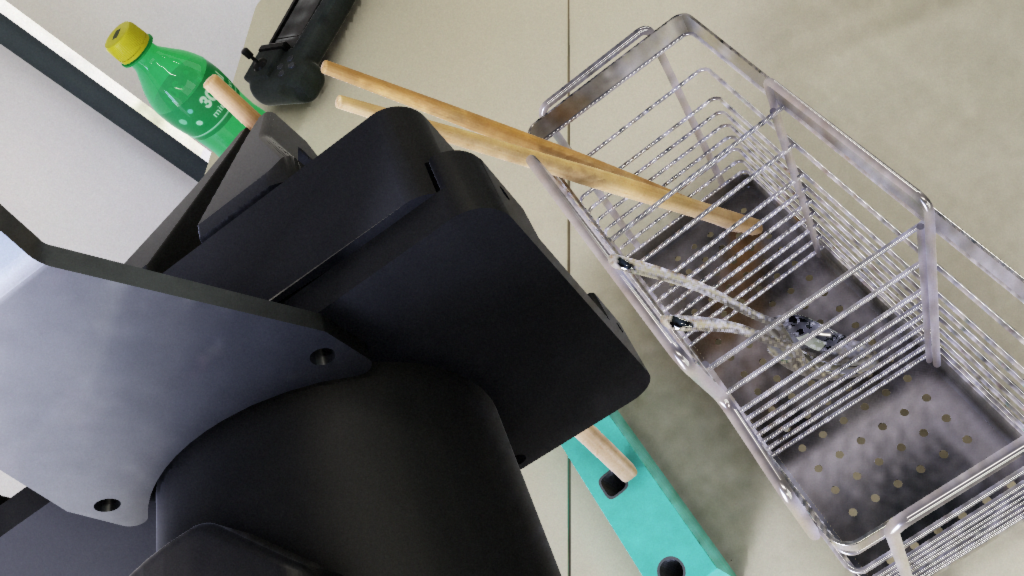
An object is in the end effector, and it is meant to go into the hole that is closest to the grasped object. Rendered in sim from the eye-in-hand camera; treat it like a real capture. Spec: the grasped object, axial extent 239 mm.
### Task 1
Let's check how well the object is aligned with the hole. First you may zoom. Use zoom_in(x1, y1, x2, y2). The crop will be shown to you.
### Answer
zoom_in(570, 420, 670, 520)
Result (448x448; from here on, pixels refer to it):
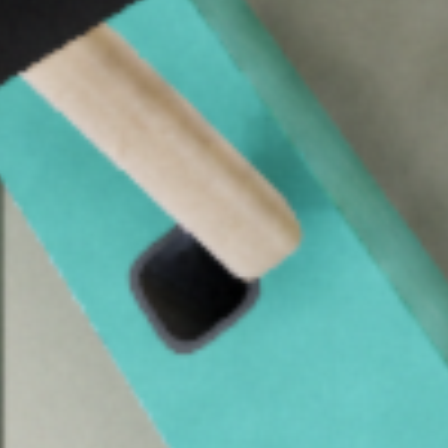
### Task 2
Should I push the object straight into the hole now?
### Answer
Not yet. Swing the object's rear end 4 degrees to the right and 9 degrees toward the bottom of the picture, pivoting on its leading end. Shift the object 8.1 mm to the left and 3.3 mm toward the bottom of the picture. Then slide it straight in.
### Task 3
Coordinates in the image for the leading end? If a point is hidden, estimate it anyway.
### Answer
(259, 235)
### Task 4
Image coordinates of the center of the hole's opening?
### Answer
(193, 282)
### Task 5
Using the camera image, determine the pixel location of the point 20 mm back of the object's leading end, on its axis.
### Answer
(173, 153)
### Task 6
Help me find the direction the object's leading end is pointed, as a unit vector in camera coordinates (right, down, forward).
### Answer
[0.52, 0.56, 0.64]
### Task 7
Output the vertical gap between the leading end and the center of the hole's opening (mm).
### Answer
2.0 mm
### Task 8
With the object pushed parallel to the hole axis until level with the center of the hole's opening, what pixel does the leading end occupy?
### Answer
(266, 239)
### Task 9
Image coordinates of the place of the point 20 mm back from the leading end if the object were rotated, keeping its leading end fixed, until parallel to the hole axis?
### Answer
(186, 183)
